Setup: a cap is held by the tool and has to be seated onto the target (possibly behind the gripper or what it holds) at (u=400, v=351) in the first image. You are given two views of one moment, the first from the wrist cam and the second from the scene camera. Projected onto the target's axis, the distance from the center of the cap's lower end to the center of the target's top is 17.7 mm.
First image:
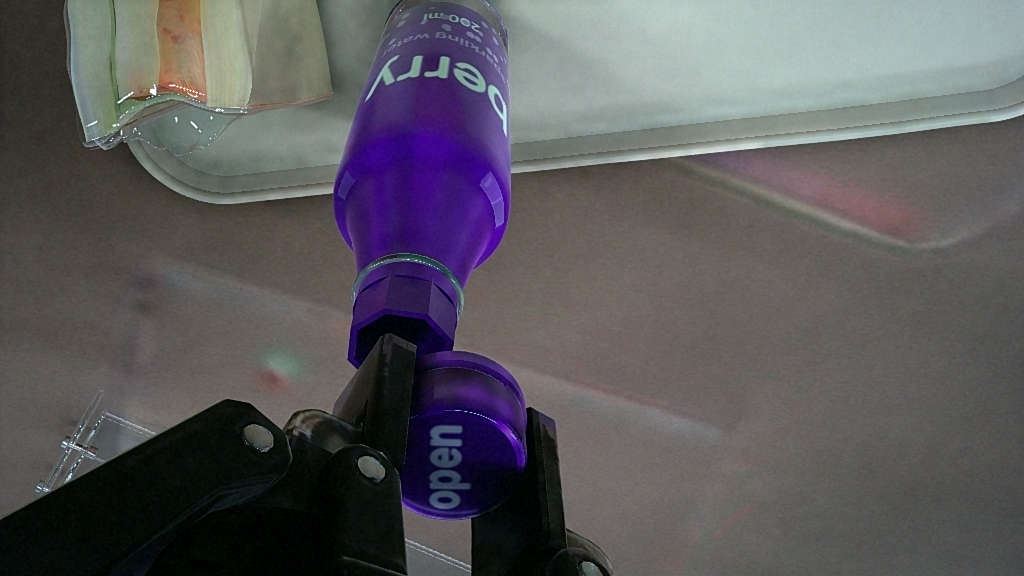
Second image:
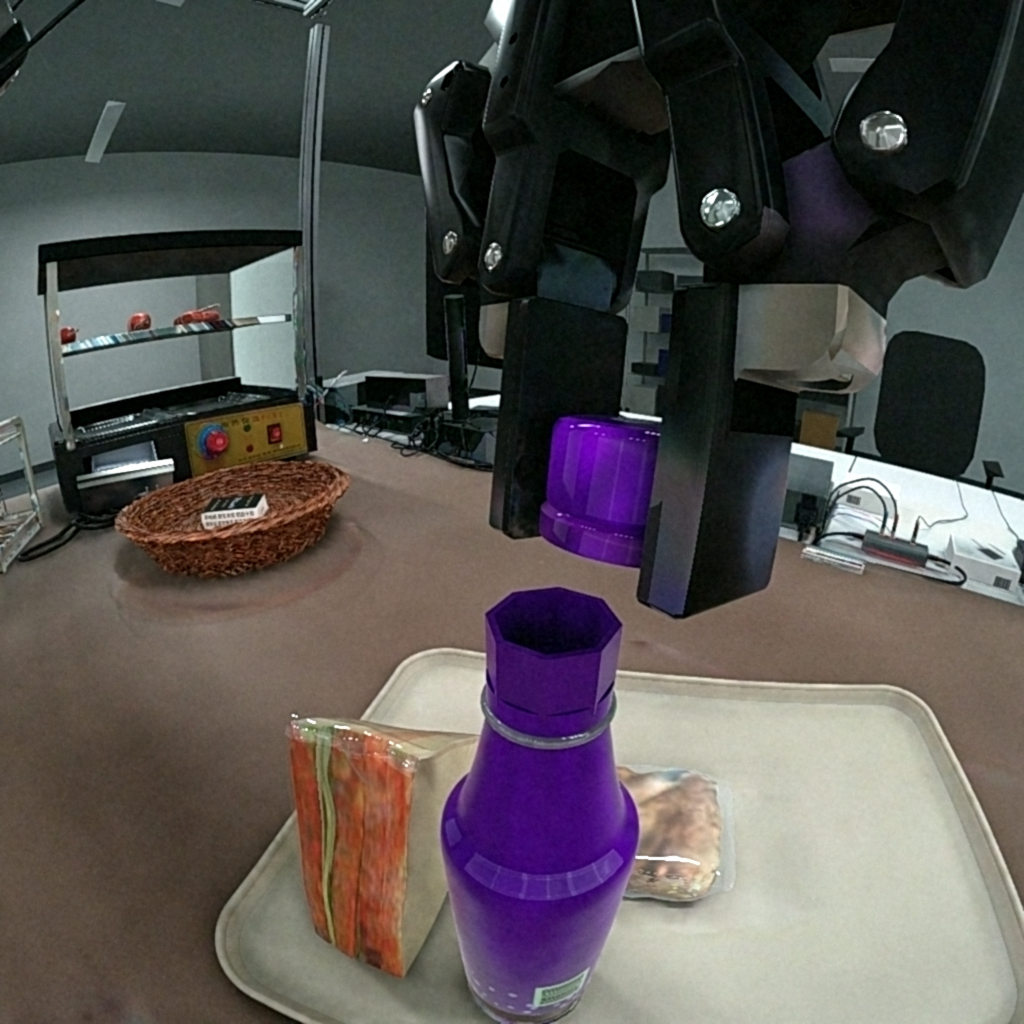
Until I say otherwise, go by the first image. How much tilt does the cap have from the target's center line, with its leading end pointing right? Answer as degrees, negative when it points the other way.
-0.6
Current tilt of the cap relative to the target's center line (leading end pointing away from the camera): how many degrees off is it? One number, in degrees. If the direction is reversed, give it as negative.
9.1
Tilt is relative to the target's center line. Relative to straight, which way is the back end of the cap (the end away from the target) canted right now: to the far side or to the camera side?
Camera side
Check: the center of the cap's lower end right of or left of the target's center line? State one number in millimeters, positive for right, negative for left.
12.5
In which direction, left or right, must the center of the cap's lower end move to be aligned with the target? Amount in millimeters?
Left, 12.5 mm
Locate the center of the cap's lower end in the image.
[453, 412]
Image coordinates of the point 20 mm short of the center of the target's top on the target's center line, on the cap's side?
[391, 416]
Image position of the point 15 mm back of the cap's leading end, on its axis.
[452, 458]
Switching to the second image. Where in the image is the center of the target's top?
[553, 619]
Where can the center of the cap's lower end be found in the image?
[633, 539]
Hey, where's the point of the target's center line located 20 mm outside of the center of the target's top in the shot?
[558, 512]
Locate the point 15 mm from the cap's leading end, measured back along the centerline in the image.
[647, 441]
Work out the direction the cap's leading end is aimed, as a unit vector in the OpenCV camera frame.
[-0.09, 0.97, 0.22]
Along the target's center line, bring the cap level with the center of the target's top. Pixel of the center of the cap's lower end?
[622, 636]
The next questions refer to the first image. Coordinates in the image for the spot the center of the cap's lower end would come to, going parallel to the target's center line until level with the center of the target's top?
[457, 354]
